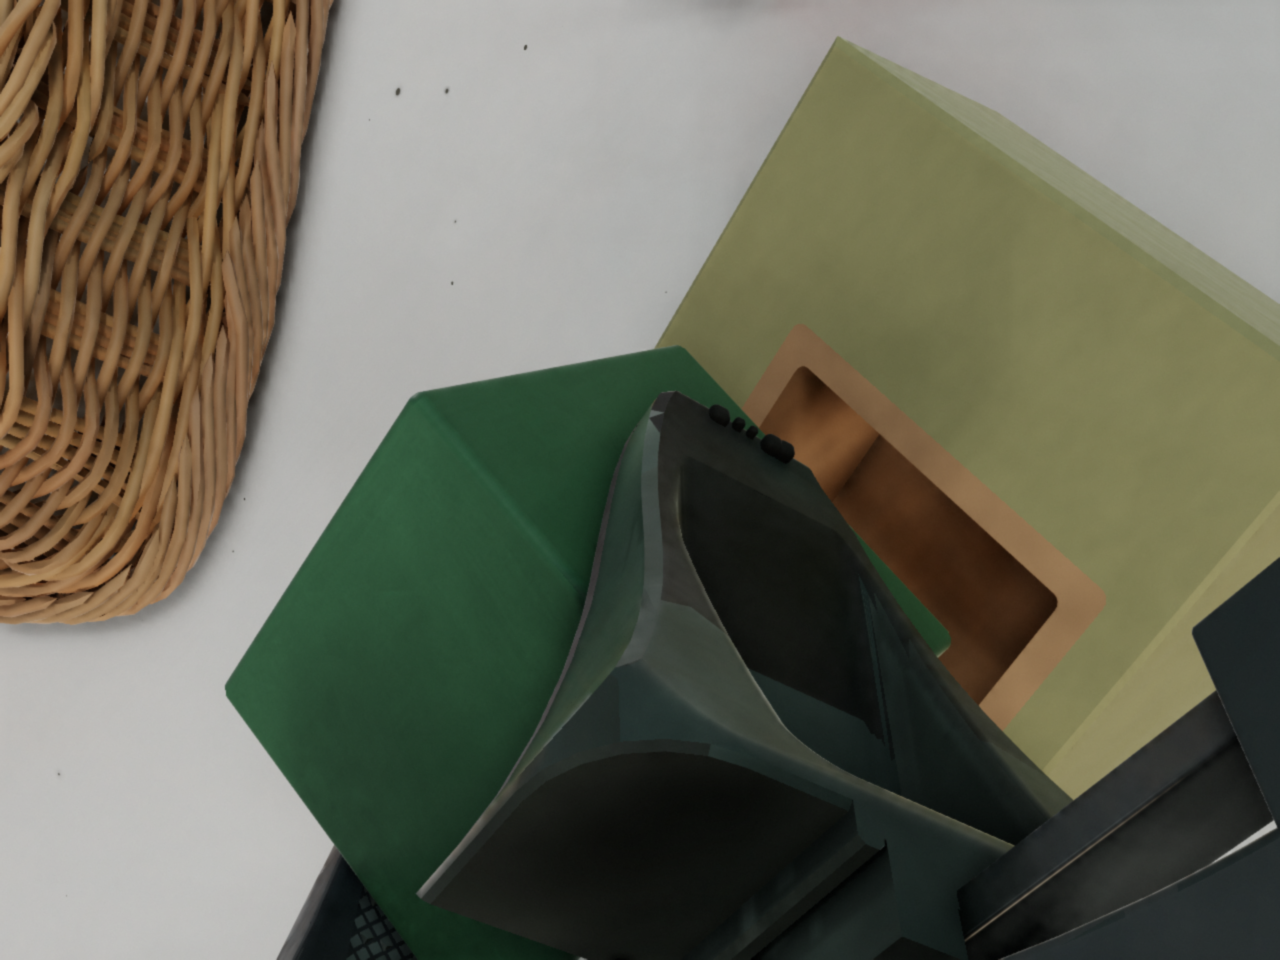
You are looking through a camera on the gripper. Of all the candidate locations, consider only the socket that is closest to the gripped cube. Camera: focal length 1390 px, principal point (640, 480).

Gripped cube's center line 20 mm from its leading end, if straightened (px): (590, 613)
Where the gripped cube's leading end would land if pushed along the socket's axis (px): (795, 606)
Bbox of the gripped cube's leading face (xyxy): [492, 337, 960, 863]
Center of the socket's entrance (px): (818, 617)
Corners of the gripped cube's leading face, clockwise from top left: (682, 337), (960, 638), (716, 863), (492, 587)
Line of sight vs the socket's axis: 36 degrees
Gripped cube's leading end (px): (700, 609)
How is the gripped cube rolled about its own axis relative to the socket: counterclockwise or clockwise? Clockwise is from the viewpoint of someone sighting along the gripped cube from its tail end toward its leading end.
Clockwise
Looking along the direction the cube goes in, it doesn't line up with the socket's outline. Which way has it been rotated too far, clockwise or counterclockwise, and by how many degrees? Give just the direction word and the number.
clockwise 10
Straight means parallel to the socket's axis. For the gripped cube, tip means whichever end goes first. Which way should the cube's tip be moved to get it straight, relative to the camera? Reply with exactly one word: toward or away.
toward
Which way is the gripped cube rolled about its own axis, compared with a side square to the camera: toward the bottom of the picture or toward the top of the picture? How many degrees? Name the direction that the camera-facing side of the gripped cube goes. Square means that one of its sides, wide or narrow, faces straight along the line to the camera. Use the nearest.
Up, 18 degrees
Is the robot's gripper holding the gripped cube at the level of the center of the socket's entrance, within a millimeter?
No
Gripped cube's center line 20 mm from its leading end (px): (611, 654)
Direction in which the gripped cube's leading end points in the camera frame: [0.56, -0.18, 0.81]
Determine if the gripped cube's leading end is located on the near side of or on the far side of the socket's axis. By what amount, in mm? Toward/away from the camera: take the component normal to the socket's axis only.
Far side, 3.8 mm
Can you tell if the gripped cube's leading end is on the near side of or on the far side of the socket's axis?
Far side
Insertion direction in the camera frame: [0.68, 0.04, 0.73]
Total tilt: 16 degrees
